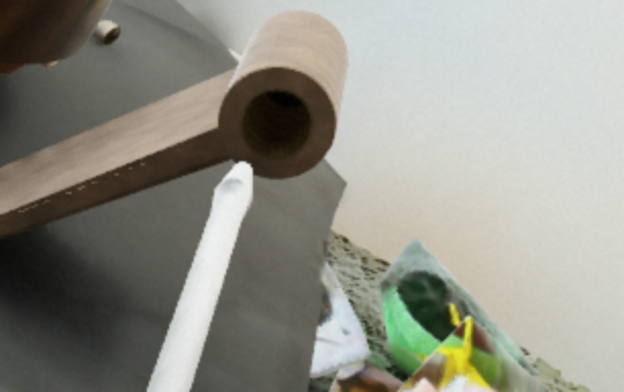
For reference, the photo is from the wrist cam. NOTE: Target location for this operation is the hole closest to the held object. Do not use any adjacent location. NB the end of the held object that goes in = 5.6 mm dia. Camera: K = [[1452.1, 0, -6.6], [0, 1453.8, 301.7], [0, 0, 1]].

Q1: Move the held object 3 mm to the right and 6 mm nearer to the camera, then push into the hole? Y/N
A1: Yes. It's already straight, so go ahead.
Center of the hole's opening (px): (276, 124)
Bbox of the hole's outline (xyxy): [241, 90, 311, 156]
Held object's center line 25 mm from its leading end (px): (223, 230)
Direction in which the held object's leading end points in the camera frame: [0.26, -0.41, 0.88]
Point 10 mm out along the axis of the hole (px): (270, 142)
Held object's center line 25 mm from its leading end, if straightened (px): (223, 227)
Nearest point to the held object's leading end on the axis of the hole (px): (271, 139)
